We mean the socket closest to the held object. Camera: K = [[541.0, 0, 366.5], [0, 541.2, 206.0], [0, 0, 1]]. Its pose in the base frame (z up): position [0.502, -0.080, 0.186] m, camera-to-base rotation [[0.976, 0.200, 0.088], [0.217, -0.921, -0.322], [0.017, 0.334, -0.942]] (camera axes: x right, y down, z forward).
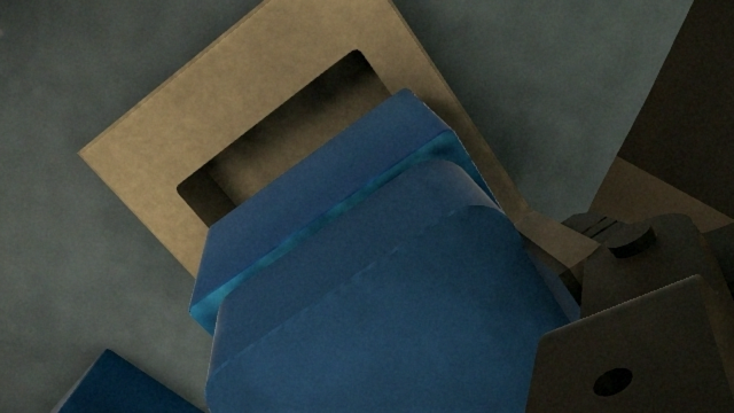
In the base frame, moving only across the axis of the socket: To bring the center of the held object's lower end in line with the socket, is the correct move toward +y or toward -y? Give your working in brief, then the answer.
Move to the right ≈ -11.2 mm, along [0.98, 0.19, 0.00]
Move away from the viewer ≈ -7.5 mm, along [0.19, -0.98, 0.00]
y: -11.2 × 0.19 + -7.5 × -0.98 = 5.2 mm
Answer: +y
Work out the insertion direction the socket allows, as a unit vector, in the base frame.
[0.00, 0.00, -1.00]
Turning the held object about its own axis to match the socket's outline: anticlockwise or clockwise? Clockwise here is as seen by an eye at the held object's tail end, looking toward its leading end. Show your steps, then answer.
Across its leading end, its midline runs from [280, 308] to [468, 181]
Matched to the socket, that would run from [283, 310] to [467, 178]
So it's rolled about 2° clockwise
Answer: anticlockwise
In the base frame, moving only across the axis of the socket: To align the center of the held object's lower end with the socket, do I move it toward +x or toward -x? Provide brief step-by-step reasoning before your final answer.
Move to the right ≈ -11.2 mm, along [0.98, 0.19, 0.00]
Move away from the viewer ≈ -7.5 mm, along [0.19, -0.98, 0.00]
x: -11.2 × 0.98 + -7.5 × 0.19 = -12.4 mm
Answer: -x
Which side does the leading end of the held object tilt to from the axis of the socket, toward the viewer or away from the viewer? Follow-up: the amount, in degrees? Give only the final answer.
4 degrees toward
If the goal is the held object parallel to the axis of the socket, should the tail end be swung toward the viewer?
yes
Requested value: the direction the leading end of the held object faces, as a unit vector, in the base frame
[-0.15, 0.04, -0.99]
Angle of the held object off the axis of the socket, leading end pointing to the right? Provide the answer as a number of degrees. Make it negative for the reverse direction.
-8
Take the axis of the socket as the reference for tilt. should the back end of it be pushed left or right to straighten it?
left
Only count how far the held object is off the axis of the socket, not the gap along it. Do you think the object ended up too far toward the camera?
No
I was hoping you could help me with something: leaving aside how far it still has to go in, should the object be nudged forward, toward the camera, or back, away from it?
forward
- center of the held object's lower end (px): [372, 246]
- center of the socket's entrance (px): [333, 210]
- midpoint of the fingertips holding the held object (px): [411, 357]
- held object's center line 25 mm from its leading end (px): [389, 295]
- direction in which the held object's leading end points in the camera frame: [-0.15, -0.40, 0.90]
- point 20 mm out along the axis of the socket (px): [330, 238]
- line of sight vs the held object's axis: 29 degrees
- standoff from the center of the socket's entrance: 7.6 mm
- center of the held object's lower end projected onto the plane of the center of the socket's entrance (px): [372, 235]
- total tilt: 9 degrees
